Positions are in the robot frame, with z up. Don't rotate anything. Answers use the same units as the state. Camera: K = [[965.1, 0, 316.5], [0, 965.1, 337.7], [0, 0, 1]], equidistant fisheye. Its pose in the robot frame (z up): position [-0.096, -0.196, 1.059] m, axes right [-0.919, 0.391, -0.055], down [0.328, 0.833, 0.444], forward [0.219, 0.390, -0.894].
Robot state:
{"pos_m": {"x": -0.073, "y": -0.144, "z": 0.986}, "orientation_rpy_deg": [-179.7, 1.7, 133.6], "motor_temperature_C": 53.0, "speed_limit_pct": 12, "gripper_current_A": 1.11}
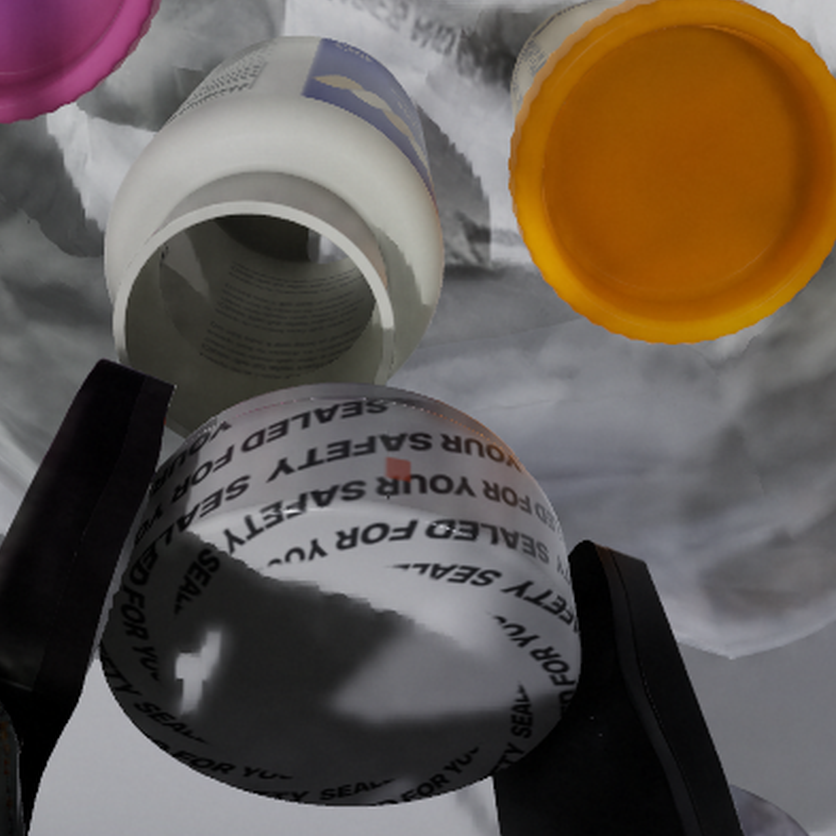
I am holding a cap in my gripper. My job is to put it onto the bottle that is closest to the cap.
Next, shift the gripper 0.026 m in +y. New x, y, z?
{"x": -0.073, "y": -0.118, "z": 0.986}
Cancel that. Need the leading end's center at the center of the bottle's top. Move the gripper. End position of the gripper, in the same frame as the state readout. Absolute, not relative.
{"x": -0.065, "y": -0.156, "z": 0.960}
